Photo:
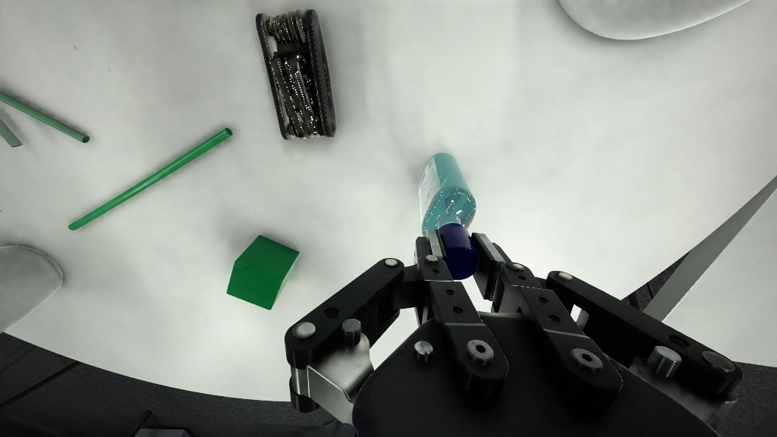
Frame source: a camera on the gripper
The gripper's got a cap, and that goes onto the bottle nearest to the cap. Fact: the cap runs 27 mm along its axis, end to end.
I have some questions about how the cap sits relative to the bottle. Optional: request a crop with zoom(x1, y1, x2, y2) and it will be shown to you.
zoom(400, 190, 500, 290)
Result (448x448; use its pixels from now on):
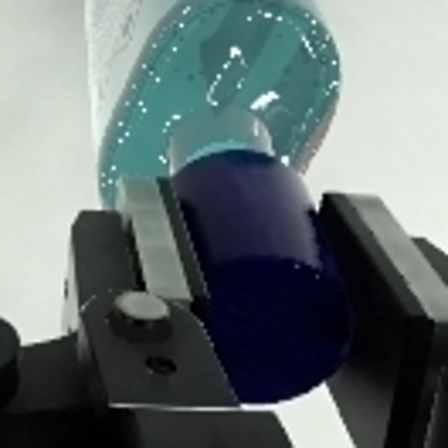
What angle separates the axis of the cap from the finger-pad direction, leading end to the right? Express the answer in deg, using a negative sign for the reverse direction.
2
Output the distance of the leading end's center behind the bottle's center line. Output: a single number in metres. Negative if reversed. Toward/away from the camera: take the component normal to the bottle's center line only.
0.0020
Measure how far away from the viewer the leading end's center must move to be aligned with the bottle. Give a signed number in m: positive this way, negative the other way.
-0.0020
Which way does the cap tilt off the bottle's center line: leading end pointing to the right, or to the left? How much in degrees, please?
0°
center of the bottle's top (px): [217, 150]
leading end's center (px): [232, 215]
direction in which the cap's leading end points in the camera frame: [0.08, -0.49, 0.87]
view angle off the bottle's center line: 31°
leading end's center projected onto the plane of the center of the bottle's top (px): [219, 162]
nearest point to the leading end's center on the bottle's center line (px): [230, 204]
